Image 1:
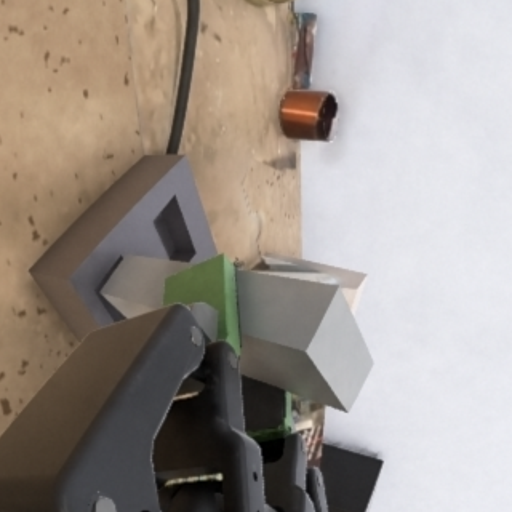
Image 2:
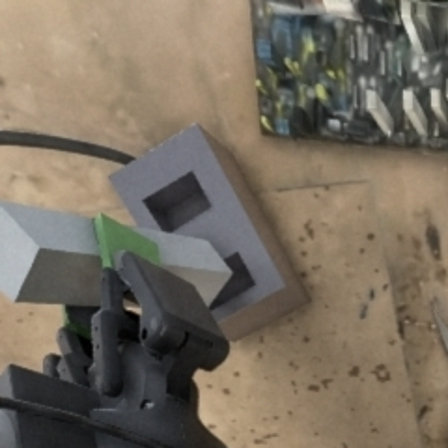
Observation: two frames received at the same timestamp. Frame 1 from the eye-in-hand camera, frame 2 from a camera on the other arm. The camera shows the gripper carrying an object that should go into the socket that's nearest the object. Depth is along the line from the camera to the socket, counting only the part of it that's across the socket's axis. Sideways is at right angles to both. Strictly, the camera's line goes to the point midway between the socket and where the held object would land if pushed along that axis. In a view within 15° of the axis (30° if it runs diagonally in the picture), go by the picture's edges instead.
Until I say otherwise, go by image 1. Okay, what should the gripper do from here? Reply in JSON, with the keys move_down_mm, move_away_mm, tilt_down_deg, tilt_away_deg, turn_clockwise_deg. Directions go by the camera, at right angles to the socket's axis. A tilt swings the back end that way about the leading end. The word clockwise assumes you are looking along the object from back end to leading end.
{"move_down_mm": 2.4, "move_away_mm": 2.8, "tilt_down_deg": -1, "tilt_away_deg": 17, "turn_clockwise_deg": 8}
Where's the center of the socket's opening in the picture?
[124, 302]
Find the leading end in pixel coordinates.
[139, 300]
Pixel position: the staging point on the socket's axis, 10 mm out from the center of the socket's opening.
[140, 306]
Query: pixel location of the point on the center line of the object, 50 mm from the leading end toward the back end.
[210, 320]
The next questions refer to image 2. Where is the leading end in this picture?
[205, 277]
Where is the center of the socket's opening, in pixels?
[223, 282]
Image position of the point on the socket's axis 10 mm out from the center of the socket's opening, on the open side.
[211, 276]
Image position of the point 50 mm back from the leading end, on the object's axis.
[131, 269]
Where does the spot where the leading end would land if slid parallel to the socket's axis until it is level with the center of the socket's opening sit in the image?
[218, 283]
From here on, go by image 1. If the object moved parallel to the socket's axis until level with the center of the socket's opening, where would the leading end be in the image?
[122, 296]
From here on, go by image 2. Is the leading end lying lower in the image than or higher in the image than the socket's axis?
Lower
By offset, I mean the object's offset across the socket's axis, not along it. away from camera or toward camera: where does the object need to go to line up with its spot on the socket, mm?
toward camera, 2.8 mm
